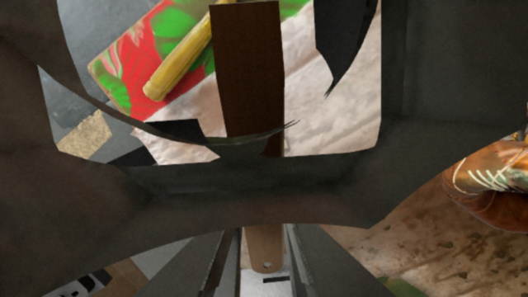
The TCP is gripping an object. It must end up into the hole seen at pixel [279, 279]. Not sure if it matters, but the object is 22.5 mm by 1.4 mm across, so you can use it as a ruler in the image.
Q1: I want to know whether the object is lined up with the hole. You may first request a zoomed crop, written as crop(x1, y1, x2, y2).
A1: crop(220, 177, 340, 297)
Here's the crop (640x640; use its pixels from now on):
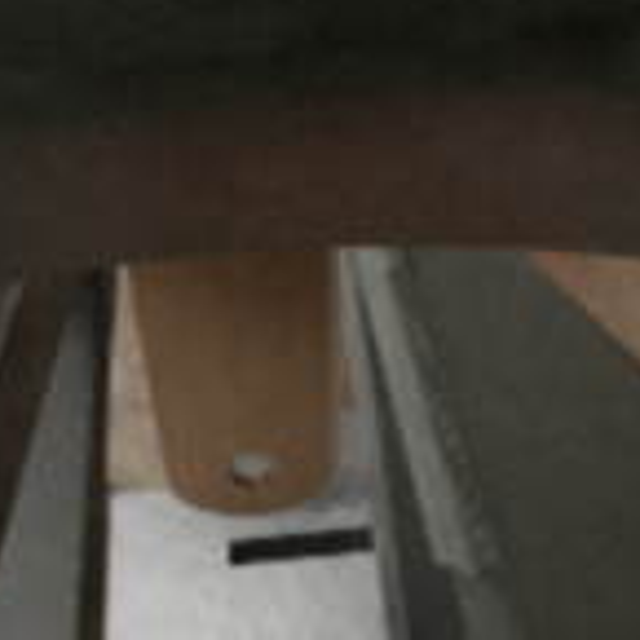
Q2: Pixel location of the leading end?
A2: (256, 511)
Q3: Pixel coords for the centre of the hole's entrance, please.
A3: (316, 544)
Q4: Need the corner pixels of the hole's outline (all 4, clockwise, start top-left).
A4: (228, 540), (405, 522), (408, 547), (228, 566)
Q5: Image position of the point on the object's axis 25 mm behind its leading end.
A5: (248, 419)
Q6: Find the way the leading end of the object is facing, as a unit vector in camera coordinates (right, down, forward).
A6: [0.05, 0.79, 0.62]
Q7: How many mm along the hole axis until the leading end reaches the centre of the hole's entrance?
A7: 2 mm
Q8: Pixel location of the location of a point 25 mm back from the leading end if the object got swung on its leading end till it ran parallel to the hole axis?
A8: (210, 447)
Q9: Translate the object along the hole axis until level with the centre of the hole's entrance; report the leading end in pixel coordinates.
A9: (258, 514)
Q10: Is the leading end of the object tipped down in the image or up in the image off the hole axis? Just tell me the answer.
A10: down
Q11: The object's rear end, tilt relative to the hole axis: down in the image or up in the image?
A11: up
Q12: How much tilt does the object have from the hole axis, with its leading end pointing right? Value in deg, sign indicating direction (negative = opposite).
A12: -10
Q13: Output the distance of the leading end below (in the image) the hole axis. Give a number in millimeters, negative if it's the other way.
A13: -4
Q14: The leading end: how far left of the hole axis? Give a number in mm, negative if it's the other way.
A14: +8
